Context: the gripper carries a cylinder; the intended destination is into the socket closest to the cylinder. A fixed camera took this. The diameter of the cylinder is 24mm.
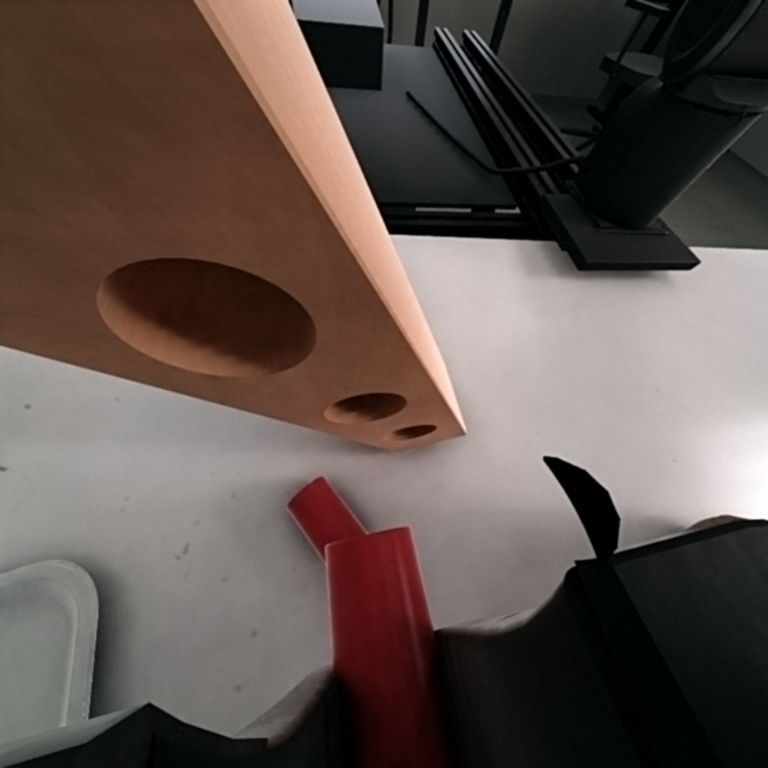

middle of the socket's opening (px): [366, 410]
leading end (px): [368, 534]
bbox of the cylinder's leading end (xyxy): [325, 524, 410, 545]
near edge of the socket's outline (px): [365, 393]
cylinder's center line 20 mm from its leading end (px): [382, 631]
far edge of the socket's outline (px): [367, 422]
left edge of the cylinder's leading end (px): [325, 545]
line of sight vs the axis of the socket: 71°
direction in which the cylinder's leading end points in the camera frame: [-0.20, -0.83, 0.52]
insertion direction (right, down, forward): [-0.17, -0.89, 0.42]
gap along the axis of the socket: 0.0341 m
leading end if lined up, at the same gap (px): [385, 534]
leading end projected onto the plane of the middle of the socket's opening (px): [353, 419]
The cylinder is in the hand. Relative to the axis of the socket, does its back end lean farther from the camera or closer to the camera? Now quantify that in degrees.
7° closer
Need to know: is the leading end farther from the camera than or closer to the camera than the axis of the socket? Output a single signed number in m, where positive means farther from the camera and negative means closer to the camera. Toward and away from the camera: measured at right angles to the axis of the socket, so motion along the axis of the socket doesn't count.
+0.0071
